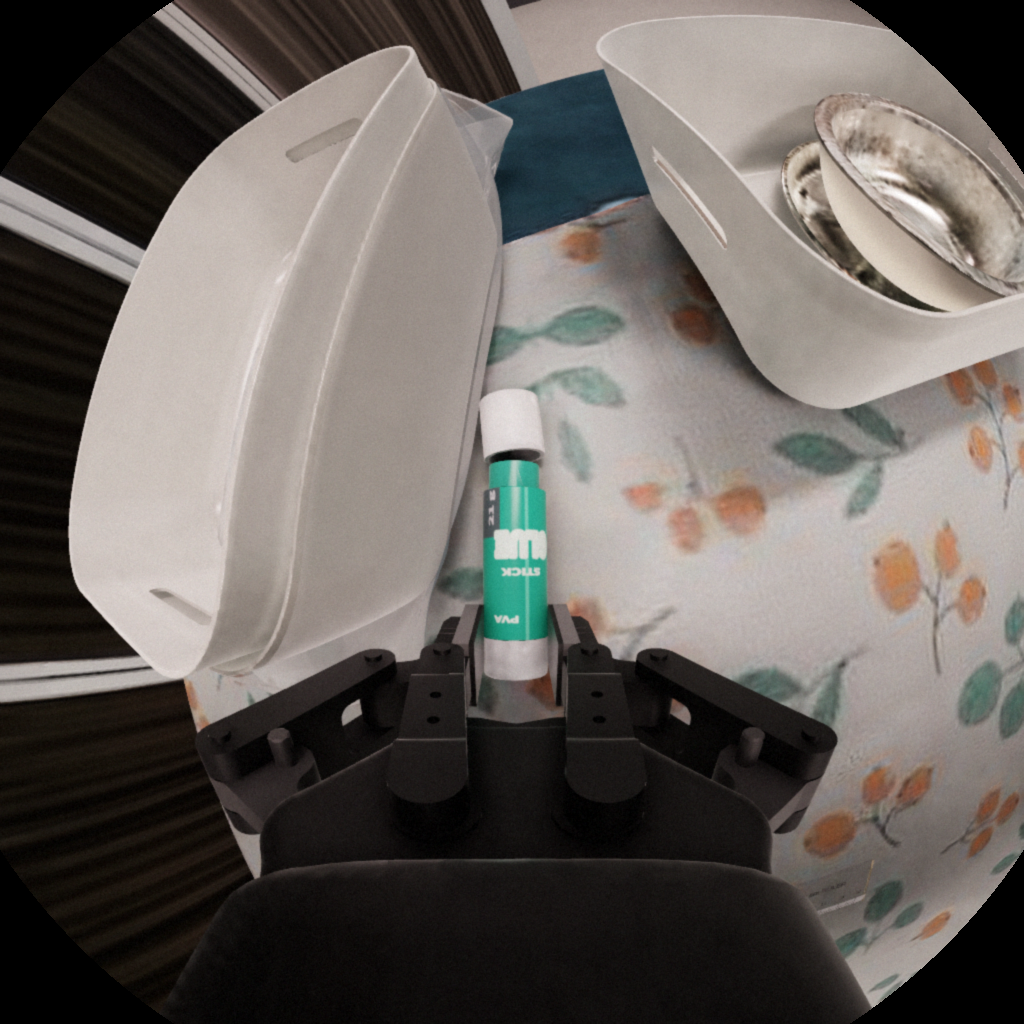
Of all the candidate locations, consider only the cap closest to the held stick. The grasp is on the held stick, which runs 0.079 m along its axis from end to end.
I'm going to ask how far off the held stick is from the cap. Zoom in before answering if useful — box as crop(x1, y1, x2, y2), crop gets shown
crop(390, 440, 630, 680)
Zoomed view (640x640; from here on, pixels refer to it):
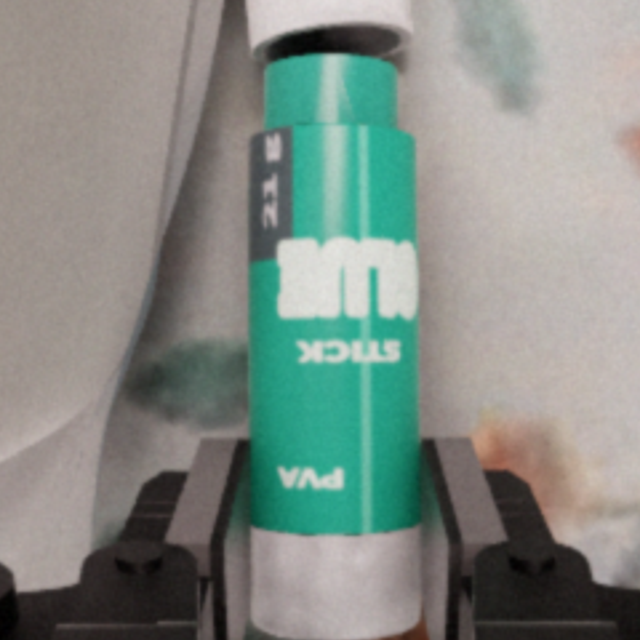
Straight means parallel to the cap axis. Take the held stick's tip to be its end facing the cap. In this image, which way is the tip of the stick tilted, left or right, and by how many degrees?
Right, 5 degrees
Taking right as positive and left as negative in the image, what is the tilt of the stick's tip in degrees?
5°
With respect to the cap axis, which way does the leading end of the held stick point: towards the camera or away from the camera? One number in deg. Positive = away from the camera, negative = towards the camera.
+1
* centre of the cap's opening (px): (332, 47)
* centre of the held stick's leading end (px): (331, 70)
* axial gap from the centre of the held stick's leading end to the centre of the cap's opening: 4.0 mm
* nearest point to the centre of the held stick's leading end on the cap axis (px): (335, 73)
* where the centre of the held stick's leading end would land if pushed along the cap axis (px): (328, 44)
